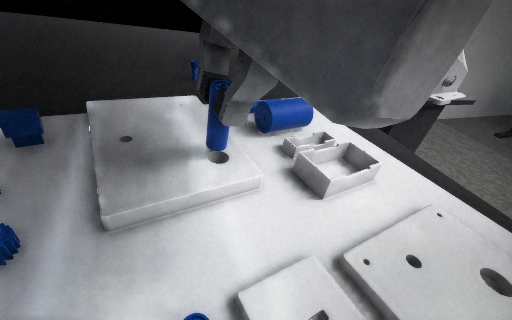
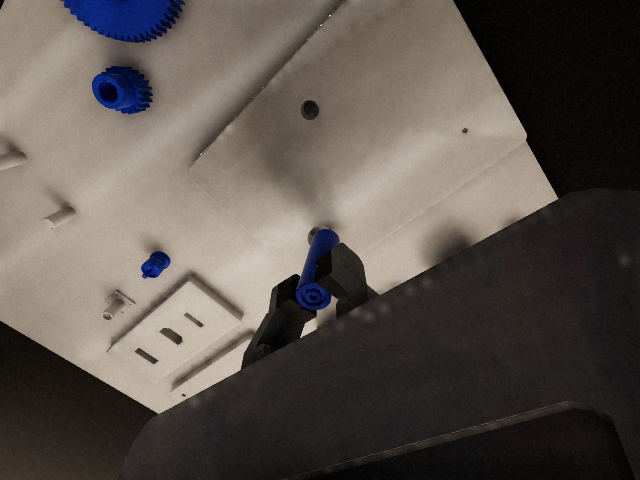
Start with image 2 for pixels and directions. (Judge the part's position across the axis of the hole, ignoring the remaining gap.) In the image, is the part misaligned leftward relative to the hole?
No

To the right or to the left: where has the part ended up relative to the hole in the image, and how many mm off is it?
To the right, 3.1 mm

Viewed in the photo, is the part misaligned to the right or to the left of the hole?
Right

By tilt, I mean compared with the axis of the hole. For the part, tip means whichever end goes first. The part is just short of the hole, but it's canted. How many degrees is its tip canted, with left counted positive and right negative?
-5°

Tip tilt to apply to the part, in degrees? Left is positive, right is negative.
+5°

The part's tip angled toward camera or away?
toward

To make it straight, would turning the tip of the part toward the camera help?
No

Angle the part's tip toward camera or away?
away

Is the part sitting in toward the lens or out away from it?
in

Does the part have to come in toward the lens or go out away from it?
out
